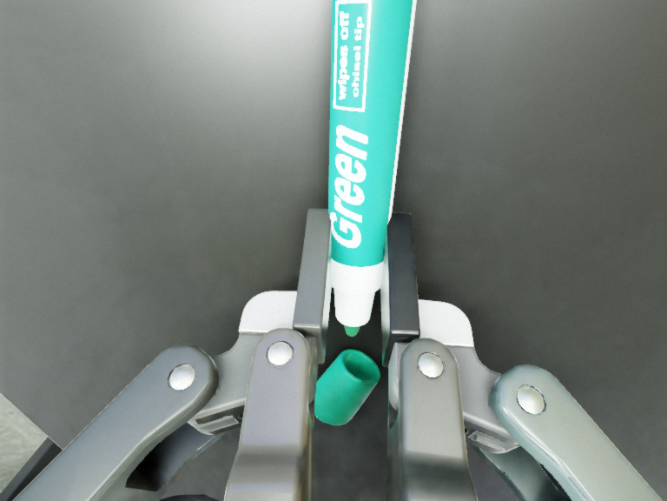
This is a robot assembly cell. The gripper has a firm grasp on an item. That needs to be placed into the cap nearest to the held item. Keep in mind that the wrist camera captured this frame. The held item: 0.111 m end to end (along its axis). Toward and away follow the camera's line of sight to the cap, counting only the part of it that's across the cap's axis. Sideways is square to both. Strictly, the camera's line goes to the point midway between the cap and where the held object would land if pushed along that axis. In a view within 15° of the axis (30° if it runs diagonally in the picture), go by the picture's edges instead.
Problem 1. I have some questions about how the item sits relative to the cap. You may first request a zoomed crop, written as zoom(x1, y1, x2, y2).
zoom(230, 200, 440, 410)
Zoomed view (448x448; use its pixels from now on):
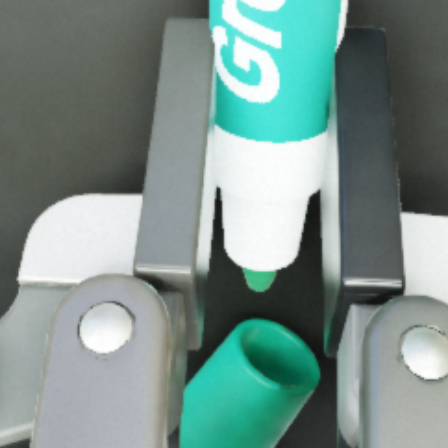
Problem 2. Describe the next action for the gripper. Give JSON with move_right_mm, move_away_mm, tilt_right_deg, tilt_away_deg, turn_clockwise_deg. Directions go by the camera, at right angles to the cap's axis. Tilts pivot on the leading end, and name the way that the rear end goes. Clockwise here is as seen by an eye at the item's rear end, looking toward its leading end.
{"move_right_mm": 8.3, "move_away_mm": 5.6, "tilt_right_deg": 21, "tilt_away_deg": 11, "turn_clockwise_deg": 0}
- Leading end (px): (258, 285)
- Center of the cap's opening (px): (277, 354)
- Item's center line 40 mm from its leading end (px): (274, 48)
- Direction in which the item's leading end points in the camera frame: [-0.03, 0.89, 0.46]
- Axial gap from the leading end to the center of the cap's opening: 13 mm
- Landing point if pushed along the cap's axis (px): (223, 342)
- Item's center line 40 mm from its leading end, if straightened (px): (390, 73)
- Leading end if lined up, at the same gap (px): (313, 299)
